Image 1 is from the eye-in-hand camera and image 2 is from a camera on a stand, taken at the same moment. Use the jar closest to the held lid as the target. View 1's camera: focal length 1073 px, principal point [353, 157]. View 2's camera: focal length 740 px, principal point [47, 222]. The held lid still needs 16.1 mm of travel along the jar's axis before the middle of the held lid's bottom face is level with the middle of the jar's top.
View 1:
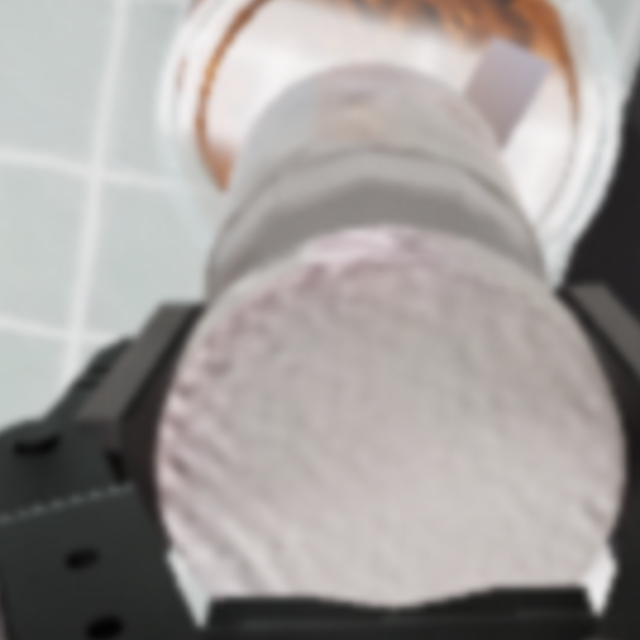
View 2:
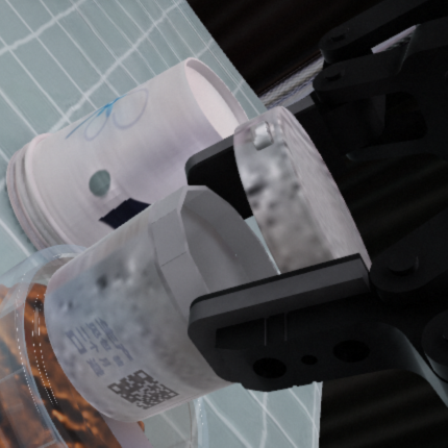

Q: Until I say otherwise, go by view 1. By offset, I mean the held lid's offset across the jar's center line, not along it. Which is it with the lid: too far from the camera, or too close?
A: Too far from the camera, 3 mm.

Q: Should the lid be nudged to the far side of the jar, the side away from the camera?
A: No

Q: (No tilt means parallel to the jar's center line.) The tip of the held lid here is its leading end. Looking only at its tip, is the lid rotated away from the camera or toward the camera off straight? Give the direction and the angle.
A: Away from the camera, 8°

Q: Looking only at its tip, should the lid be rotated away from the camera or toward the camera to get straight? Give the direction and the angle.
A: Toward the camera, 8°

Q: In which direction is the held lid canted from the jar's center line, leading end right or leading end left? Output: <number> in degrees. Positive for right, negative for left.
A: 1

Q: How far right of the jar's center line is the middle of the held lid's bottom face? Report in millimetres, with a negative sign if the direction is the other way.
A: 0
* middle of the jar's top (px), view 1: [378, 335]
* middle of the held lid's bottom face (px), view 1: [387, 430]
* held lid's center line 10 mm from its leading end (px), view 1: [389, 476]
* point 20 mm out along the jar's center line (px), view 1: [384, 431]
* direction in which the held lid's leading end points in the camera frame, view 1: [0.00, -0.29, 0.96]
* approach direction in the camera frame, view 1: [-0.02, -0.42, 0.91]
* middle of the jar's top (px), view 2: [239, 267]
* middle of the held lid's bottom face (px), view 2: [288, 230]
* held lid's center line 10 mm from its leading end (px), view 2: [330, 213]
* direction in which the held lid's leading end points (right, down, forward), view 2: [-0.80, 0.40, 0.46]
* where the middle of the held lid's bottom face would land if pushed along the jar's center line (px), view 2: [231, 261]
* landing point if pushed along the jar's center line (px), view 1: [381, 354]
